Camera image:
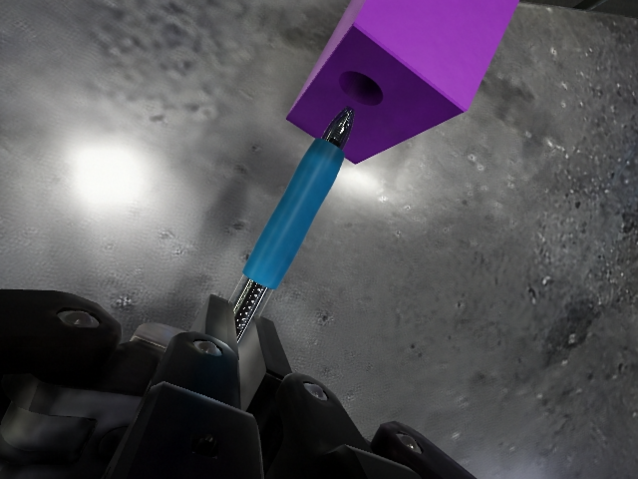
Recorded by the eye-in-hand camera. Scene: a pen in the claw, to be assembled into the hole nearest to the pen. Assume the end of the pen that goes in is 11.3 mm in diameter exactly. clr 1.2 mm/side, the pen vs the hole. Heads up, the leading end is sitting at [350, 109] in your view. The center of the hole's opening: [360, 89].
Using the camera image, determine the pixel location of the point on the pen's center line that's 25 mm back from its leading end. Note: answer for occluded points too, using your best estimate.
[309, 187]

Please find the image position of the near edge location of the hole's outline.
[367, 76]

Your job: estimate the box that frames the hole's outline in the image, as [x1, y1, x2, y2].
[338, 71, 383, 105]

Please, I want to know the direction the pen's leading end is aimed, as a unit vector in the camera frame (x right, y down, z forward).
[0.46, -0.89, 0.02]

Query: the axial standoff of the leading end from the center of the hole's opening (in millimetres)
5.8

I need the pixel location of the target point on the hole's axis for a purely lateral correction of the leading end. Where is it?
[351, 106]

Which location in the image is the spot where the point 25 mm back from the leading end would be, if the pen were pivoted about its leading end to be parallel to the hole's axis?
[310, 185]

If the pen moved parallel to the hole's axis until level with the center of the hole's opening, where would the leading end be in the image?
[359, 92]

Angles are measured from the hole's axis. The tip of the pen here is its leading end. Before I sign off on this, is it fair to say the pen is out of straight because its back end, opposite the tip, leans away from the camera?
Yes

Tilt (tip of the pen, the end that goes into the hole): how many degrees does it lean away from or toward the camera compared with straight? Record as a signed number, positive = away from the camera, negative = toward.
-7°
